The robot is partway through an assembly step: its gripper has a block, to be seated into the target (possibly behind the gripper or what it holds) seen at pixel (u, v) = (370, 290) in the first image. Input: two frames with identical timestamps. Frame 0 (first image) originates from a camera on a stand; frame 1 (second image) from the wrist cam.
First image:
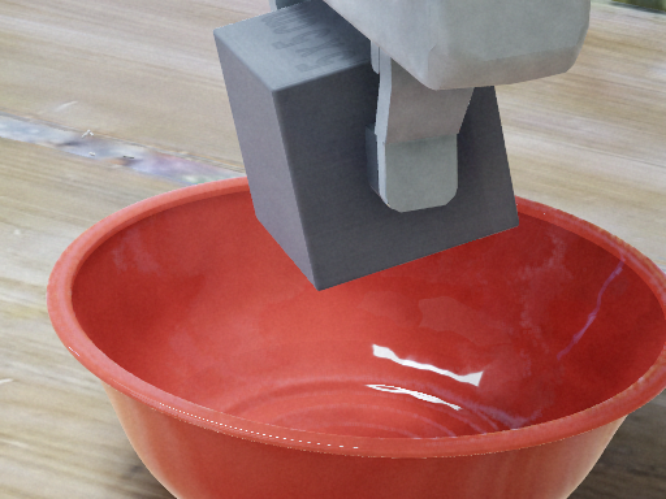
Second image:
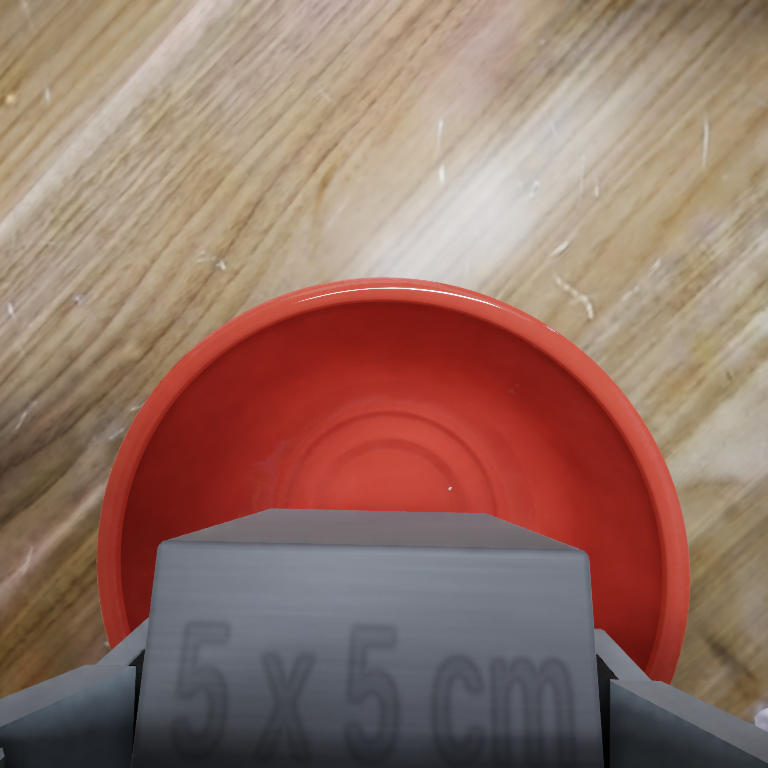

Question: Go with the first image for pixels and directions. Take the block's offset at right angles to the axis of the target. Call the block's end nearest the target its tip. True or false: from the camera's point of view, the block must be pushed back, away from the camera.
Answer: False
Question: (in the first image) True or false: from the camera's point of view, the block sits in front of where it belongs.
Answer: False
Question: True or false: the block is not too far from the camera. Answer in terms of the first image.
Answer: False
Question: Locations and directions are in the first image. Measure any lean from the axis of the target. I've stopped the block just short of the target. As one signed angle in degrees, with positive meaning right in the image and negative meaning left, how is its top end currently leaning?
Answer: -14.4°
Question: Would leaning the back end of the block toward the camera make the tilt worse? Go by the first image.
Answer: Yes
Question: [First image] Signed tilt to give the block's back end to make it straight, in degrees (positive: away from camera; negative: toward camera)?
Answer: +1.5°
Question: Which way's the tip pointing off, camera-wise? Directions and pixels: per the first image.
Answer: Away from the camera.
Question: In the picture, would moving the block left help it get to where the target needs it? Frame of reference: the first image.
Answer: Yes
